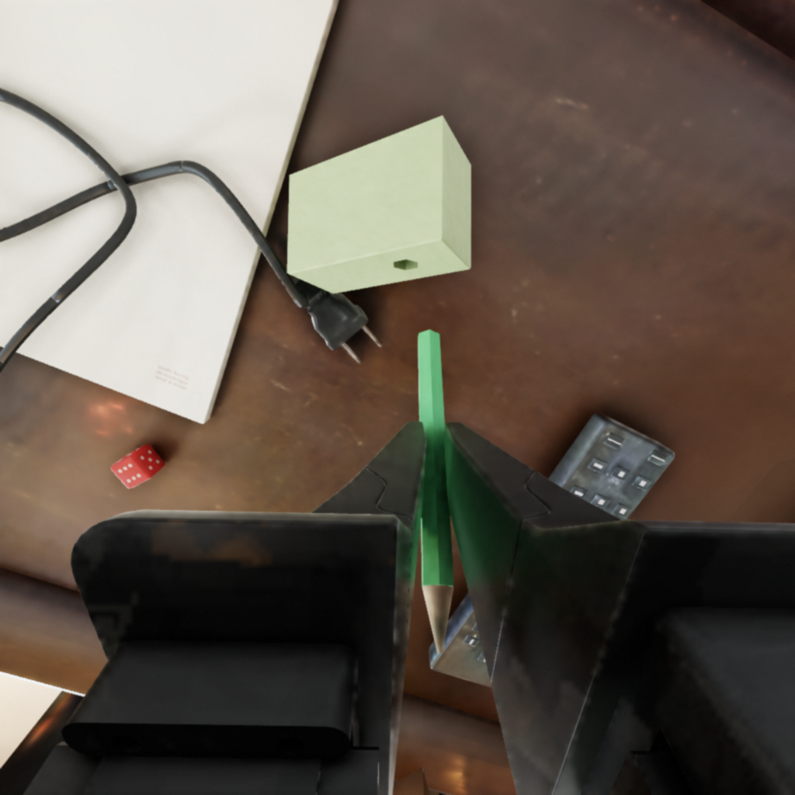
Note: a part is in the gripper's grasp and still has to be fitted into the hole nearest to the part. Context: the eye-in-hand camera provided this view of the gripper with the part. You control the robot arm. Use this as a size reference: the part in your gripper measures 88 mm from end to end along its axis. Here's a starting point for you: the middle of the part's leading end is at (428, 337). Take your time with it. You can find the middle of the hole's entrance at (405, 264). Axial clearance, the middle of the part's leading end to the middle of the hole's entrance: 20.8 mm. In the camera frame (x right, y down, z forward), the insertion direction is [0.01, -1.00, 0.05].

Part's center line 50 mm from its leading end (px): (433, 479)
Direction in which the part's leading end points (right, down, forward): [0.02, -0.83, 0.55]
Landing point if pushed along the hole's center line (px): (429, 275)
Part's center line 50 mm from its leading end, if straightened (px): (427, 489)

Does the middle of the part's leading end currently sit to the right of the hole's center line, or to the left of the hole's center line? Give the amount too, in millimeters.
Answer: Right, 7.5 mm

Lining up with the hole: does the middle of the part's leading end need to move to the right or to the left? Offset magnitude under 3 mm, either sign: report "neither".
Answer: Left

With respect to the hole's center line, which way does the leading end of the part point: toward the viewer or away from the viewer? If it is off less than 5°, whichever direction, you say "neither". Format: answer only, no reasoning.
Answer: Away

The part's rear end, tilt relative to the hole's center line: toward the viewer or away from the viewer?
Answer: Toward

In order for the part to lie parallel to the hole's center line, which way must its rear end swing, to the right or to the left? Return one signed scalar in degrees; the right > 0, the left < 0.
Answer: -1

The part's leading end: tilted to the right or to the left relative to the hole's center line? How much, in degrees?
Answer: Left, 1°

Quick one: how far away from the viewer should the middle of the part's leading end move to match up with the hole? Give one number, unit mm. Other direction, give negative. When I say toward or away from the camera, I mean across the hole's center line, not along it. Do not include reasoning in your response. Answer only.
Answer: -9.5

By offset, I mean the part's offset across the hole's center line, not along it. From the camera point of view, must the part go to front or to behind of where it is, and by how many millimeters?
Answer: To front, 9.5 mm
